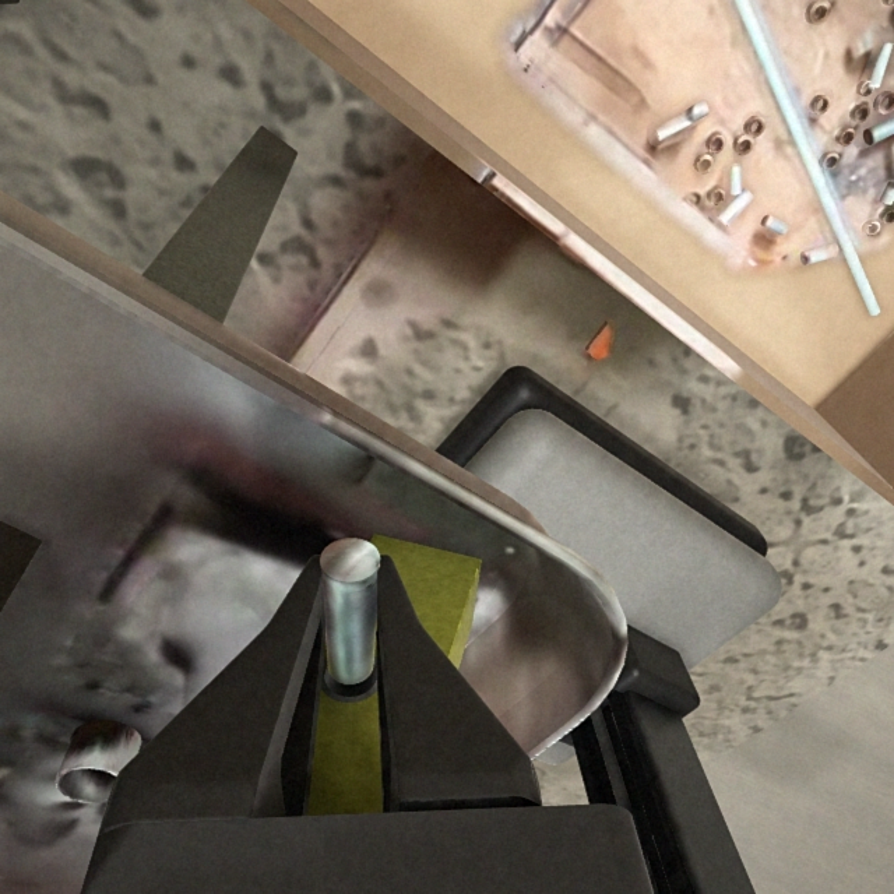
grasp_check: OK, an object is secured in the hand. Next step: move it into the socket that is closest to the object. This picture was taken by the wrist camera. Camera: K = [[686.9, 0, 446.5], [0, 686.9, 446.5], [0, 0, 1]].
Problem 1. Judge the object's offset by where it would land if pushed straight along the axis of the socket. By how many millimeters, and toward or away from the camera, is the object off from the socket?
3.3 mm toward the camera.

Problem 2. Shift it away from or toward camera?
Away

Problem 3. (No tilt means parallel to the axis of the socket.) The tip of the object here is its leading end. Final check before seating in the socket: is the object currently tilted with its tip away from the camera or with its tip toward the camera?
It is tilted with its tip 4° away from the camera.

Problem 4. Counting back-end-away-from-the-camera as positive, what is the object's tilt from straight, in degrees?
-4 degrees

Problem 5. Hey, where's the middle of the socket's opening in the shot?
[351, 674]

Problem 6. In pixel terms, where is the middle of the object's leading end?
[350, 665]

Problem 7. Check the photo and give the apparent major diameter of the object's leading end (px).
46 px

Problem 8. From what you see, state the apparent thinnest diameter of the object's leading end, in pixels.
39 px

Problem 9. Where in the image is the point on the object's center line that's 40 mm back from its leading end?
[350, 560]

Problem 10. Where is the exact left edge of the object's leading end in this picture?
[327, 666]

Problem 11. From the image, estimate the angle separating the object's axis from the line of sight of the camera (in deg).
35 degrees

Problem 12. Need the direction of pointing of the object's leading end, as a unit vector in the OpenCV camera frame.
[-0.08, 0.79, 0.60]

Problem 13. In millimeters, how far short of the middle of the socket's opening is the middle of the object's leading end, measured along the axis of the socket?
7.8 mm

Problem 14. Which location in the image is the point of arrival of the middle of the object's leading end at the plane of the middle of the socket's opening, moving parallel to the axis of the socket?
[350, 684]

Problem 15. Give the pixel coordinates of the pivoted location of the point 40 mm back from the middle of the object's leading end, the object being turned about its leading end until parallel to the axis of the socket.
[351, 552]
